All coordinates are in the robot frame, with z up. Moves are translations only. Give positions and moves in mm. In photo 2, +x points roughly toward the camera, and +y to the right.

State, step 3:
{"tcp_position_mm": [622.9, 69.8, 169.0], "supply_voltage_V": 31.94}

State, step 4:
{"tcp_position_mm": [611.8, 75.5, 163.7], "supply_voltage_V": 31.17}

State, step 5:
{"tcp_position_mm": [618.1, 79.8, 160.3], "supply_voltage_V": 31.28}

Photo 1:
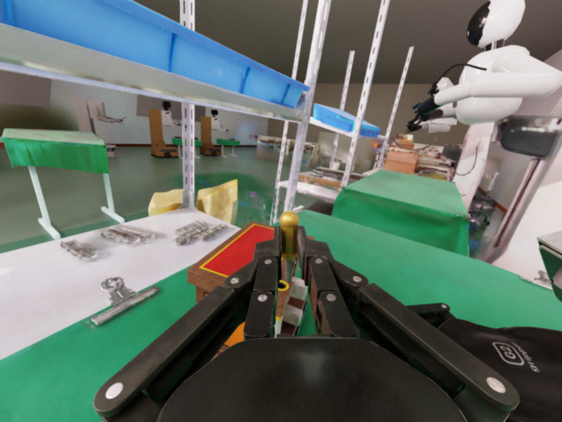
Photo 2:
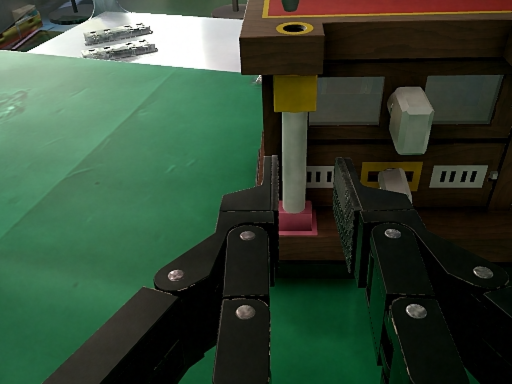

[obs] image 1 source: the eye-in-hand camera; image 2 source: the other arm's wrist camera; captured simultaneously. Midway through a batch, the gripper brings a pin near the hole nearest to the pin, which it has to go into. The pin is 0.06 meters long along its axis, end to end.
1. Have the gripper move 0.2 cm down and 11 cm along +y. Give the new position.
[618.1, 189.8, 158.3]

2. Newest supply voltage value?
31.28 V

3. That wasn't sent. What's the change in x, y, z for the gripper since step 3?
[-4.8, 10.0, -8.7]

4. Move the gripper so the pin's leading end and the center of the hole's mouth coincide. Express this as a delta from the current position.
[-5.5, 2.4, -7.6]
